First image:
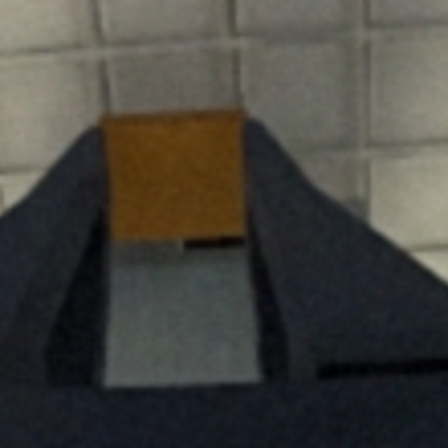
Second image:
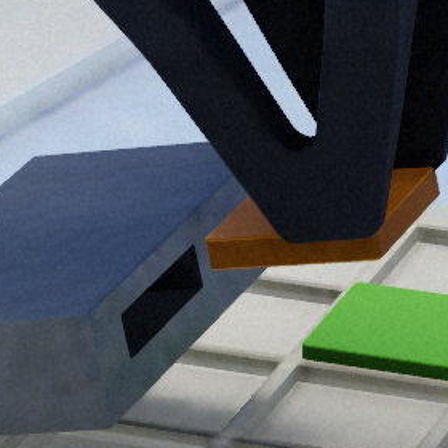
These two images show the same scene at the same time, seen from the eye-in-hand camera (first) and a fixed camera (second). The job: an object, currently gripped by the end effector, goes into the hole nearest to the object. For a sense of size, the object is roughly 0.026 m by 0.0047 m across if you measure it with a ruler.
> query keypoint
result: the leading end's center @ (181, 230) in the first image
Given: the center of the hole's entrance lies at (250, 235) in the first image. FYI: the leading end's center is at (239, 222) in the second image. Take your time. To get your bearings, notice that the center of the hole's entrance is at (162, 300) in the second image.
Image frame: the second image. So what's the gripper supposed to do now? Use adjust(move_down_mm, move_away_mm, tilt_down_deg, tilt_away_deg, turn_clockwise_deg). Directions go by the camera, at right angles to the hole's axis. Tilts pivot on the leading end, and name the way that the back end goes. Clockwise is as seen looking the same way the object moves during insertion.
adjust(10.2, -10.0, -1, 0, 1)
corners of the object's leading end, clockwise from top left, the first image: (113, 225), (250, 218), (252, 235), (112, 243)
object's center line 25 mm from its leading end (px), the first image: (172, 123)
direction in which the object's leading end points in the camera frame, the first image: [0.11, 0.72, 0.69]
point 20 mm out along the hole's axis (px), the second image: (293, 291)
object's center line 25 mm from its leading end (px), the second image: (402, 211)
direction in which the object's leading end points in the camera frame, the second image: [-0.91, 0.05, 0.41]
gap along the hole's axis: 8 mm
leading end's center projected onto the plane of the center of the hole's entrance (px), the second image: (186, 226)
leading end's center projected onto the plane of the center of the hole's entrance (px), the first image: (185, 261)
